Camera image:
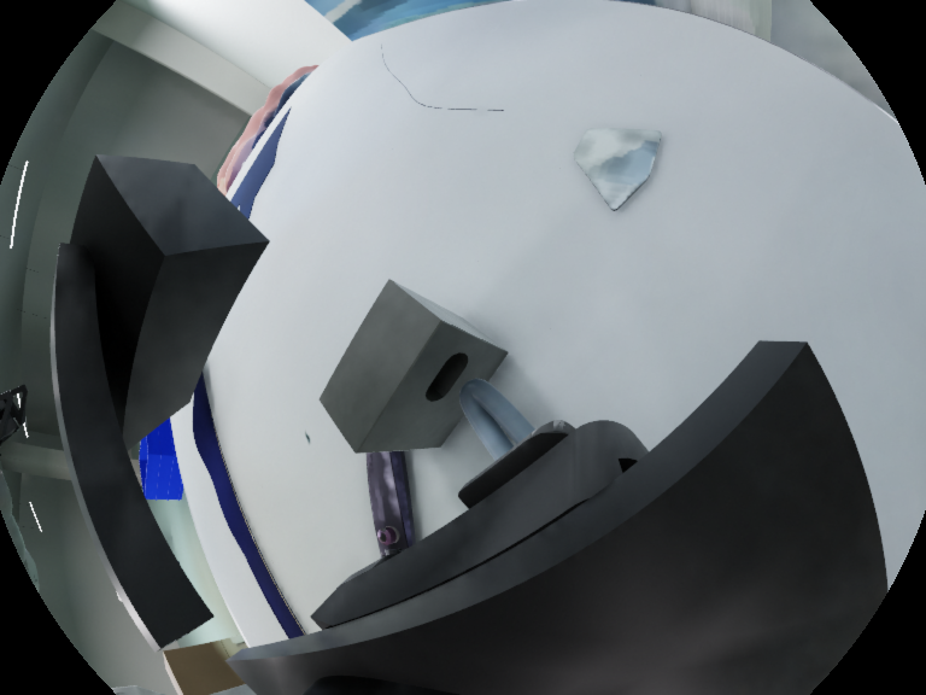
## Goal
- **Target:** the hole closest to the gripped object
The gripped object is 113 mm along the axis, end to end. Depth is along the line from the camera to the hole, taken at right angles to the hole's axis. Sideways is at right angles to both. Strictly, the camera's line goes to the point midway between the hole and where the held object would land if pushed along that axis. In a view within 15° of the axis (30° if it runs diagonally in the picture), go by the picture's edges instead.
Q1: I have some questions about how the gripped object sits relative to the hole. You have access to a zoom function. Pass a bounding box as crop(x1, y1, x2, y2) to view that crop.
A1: crop(380, 290, 560, 470)
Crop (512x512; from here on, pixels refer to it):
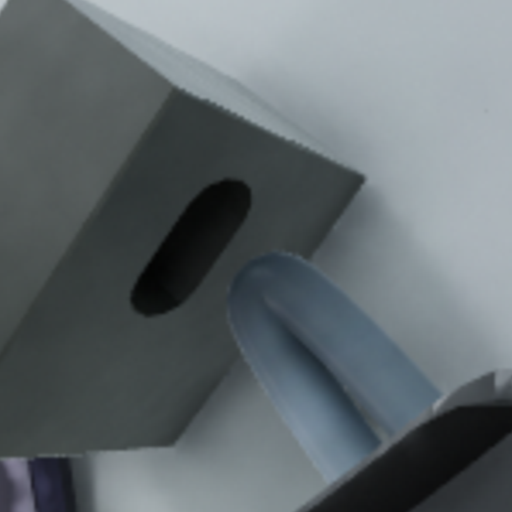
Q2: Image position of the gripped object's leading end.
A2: (246, 265)
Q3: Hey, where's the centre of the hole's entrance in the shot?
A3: (192, 249)
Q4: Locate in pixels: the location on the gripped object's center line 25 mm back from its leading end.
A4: (358, 406)
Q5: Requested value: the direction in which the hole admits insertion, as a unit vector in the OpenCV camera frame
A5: [-0.66, -0.54, 0.52]
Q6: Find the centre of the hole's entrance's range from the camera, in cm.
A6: 13.6 cm
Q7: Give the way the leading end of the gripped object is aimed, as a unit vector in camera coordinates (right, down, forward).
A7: [-0.59, -0.72, 0.38]
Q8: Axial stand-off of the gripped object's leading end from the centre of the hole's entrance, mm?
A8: 7.8 mm
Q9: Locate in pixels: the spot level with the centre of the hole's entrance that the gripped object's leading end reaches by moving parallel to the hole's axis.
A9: (209, 232)
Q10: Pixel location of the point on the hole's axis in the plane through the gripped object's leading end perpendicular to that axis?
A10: (228, 282)
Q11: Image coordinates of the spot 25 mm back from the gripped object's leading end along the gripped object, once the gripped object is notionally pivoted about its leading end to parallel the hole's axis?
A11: (377, 379)
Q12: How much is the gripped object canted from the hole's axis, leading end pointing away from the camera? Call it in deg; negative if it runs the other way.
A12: -9
